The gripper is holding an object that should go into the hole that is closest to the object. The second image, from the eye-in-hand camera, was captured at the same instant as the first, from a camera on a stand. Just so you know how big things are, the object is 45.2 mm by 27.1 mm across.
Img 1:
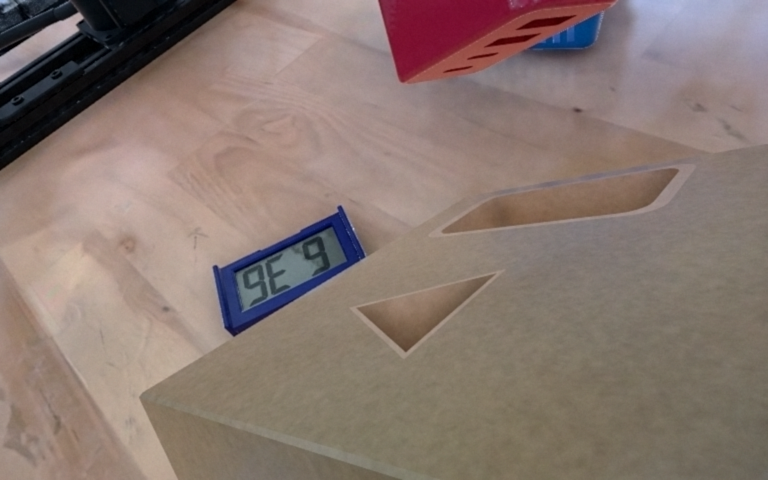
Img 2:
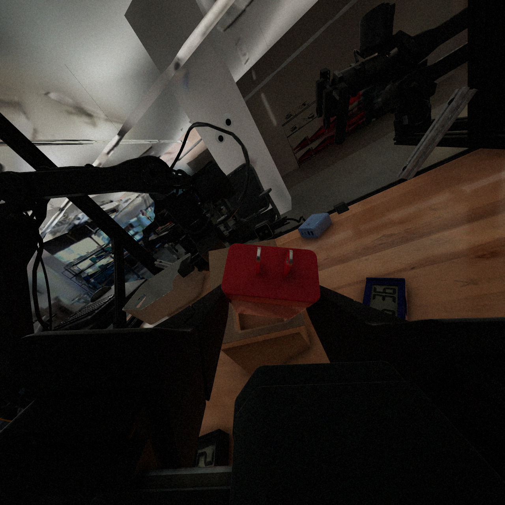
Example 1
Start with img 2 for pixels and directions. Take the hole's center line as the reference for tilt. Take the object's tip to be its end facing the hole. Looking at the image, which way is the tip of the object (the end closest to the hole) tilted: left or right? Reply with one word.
left
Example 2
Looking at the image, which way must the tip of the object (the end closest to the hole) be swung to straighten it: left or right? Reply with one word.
right
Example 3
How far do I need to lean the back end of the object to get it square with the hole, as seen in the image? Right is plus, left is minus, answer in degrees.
-3°
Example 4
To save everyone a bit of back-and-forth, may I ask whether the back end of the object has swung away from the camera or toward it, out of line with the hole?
Toward
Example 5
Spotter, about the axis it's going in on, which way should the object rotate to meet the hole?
Counterclockwise
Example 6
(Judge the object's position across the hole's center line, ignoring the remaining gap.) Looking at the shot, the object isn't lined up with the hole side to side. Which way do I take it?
Left
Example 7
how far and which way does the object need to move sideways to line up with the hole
4.2 mm left
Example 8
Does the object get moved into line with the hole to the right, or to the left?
left
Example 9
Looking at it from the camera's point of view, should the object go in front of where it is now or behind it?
behind
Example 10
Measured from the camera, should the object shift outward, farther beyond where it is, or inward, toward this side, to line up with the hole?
Outward
